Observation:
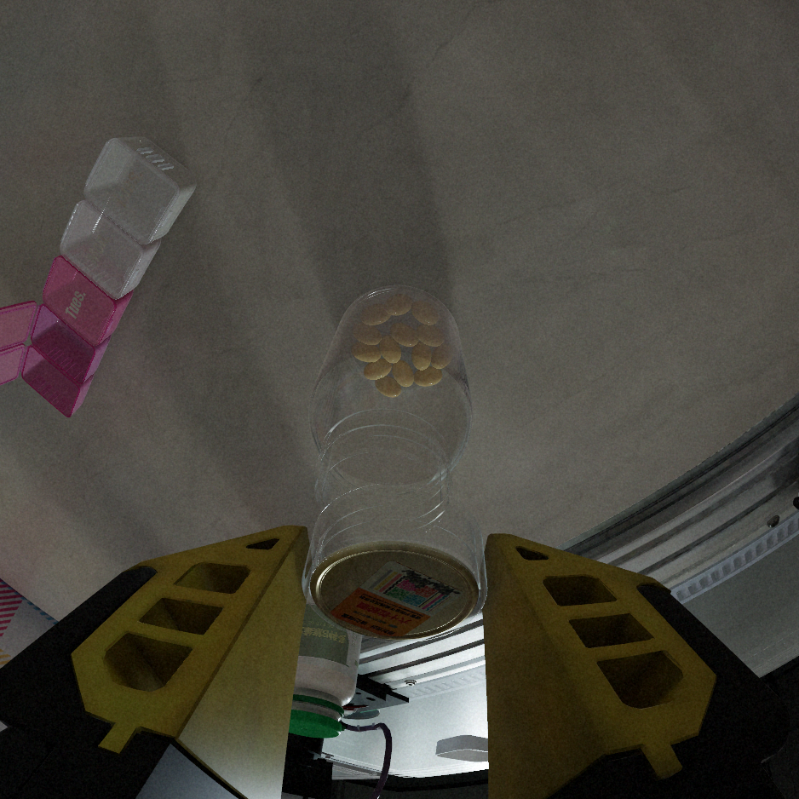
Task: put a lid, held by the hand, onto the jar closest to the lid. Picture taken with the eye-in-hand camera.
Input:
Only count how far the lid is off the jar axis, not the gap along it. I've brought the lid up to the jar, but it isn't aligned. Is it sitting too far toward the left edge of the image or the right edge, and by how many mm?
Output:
The right edge, 5 mm

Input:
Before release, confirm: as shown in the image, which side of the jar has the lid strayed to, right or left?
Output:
Right

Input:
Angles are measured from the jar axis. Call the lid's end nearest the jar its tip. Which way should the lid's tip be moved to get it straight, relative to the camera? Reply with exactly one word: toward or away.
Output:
toward

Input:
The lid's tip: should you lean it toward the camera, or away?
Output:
toward

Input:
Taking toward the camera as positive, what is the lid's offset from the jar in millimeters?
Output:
-3 mm

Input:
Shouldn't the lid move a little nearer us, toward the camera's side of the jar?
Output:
Yes

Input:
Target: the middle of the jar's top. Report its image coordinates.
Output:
(381, 499)

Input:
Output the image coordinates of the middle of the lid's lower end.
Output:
(397, 546)

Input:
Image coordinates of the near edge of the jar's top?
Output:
(384, 446)

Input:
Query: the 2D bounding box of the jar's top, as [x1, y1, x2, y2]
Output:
[314, 446, 449, 542]

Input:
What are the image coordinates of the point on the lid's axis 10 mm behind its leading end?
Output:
(394, 580)

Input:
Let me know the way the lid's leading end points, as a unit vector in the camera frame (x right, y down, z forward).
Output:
[0.08, -0.53, 0.84]

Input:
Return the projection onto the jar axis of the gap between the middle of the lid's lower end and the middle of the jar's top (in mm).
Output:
12

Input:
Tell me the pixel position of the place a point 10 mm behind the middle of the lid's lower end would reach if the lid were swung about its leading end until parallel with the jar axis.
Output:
(394, 582)

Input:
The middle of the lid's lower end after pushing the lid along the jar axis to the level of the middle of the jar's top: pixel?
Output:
(399, 508)
